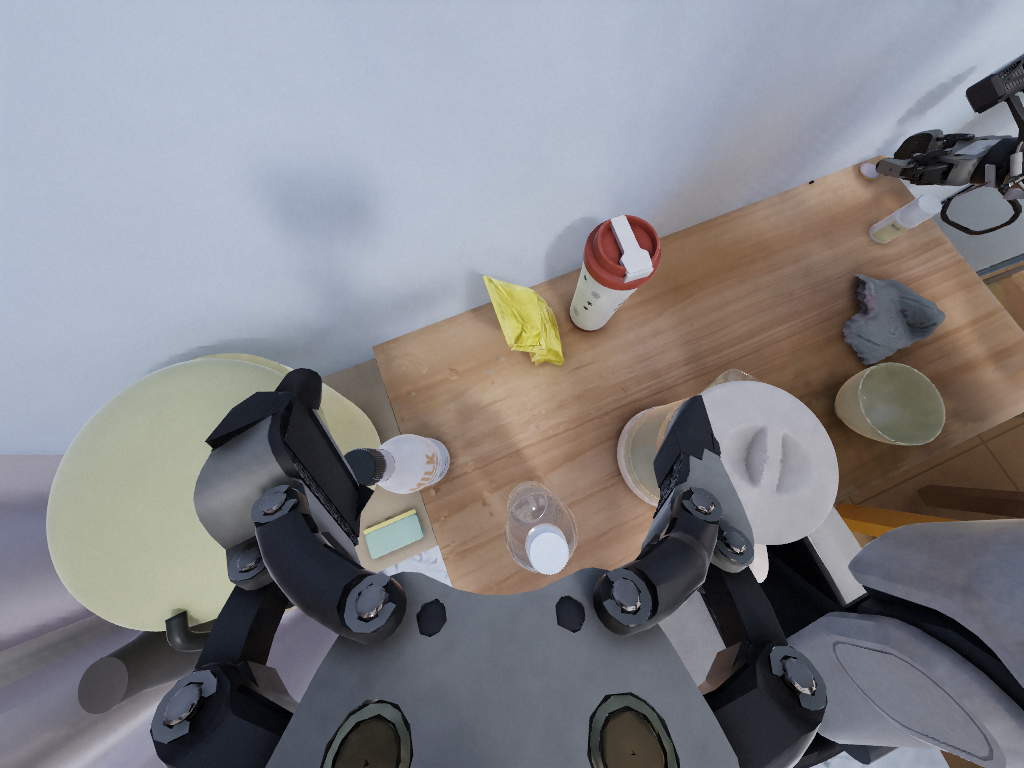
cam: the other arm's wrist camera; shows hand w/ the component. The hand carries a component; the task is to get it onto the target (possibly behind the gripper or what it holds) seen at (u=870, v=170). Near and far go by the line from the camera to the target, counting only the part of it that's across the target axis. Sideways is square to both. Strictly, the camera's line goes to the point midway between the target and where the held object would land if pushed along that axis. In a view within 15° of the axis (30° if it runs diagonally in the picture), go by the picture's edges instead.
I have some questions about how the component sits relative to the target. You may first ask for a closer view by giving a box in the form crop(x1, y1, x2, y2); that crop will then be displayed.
crop(820, 130, 920, 230)
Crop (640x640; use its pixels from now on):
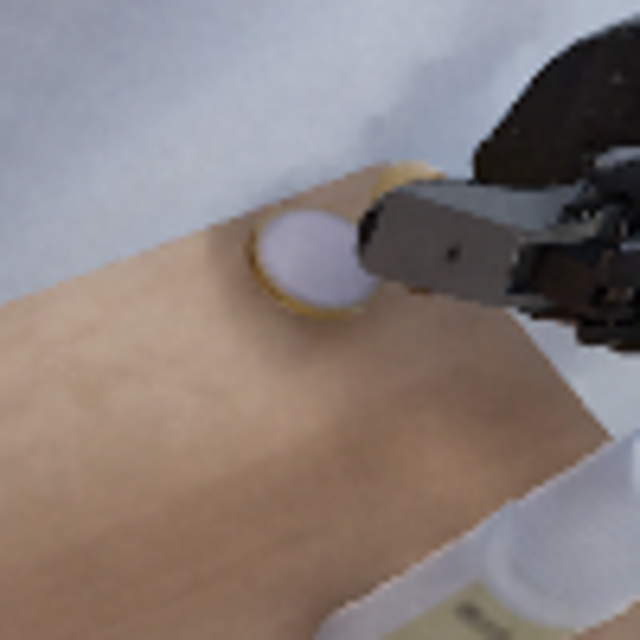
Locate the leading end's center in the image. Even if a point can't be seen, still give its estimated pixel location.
(416, 228)
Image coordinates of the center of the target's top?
(320, 257)
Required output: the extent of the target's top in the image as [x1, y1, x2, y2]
[253, 203, 388, 312]
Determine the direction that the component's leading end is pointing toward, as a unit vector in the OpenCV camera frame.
[-0.24, 0.04, 0.97]
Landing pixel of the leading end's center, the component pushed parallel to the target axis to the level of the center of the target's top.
(336, 290)
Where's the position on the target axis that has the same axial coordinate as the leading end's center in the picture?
(400, 194)
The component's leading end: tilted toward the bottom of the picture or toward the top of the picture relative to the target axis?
up
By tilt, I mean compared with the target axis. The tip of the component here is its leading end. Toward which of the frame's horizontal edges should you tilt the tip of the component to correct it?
Toward the bottom edge
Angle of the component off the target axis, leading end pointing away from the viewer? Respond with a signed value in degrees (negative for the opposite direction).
-5.0
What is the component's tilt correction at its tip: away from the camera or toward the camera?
The tip needs 5.0° away from the camera.
